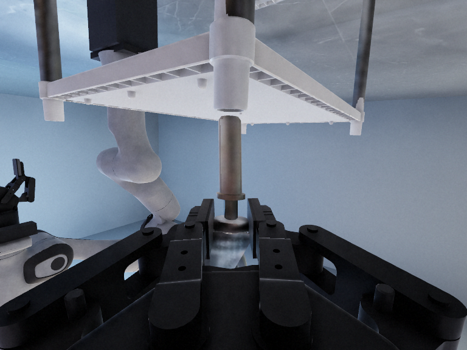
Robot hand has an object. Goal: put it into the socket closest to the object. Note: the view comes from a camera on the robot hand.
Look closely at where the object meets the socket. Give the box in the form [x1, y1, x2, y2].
[180, 70, 300, 190]
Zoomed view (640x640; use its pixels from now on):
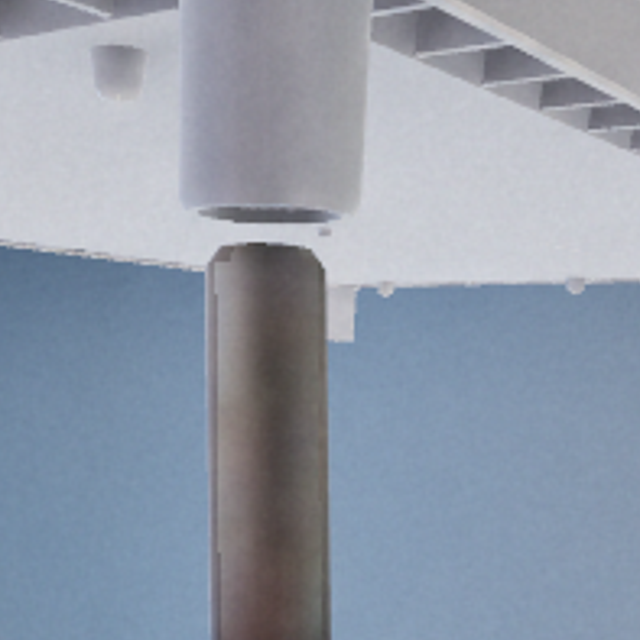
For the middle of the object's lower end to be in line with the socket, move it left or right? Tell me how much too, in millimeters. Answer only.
0 mm
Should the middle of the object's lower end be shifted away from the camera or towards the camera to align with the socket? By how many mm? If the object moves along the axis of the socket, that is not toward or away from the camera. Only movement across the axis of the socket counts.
Unclear from this view: somewhere between 6 mm towards and 7 mm away. I'd look again from closer, or from another side.
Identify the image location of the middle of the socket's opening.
(269, 215)
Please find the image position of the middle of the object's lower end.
(265, 246)
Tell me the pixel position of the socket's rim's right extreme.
(339, 217)
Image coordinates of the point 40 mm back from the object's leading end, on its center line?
(258, 592)
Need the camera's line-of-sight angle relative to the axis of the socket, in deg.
83°
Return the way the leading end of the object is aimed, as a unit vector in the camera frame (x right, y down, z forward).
[0.02, -0.99, -0.15]
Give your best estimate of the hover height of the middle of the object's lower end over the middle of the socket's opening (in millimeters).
3 mm
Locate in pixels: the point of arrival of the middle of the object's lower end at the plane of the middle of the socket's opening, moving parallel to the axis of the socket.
(266, 218)
